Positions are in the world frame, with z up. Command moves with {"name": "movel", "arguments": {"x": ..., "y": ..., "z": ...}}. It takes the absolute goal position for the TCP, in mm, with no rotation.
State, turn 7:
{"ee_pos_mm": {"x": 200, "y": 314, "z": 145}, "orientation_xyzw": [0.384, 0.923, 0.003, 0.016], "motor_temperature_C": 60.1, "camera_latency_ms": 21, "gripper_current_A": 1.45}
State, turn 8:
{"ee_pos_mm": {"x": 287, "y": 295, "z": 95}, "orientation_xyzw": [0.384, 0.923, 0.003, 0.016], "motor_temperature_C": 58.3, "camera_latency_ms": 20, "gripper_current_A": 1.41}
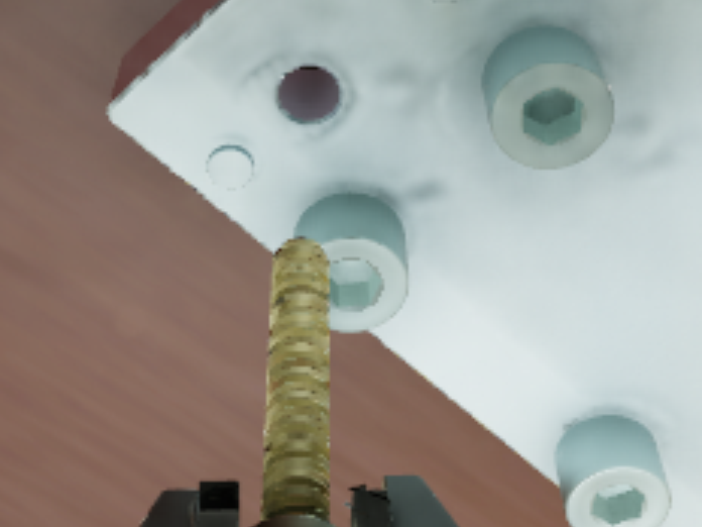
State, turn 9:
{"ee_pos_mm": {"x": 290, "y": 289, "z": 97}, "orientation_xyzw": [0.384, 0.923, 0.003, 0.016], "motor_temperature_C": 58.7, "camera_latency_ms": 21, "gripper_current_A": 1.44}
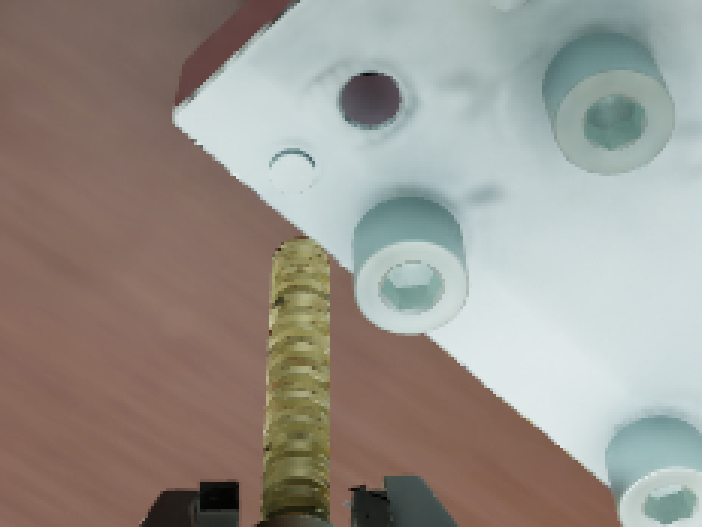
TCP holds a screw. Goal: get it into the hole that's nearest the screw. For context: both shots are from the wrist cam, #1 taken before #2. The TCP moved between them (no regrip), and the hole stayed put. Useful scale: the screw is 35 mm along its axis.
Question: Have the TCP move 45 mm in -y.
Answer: {"name": "movel", "arguments": {"x": 290, "y": 244, "z": 97}}
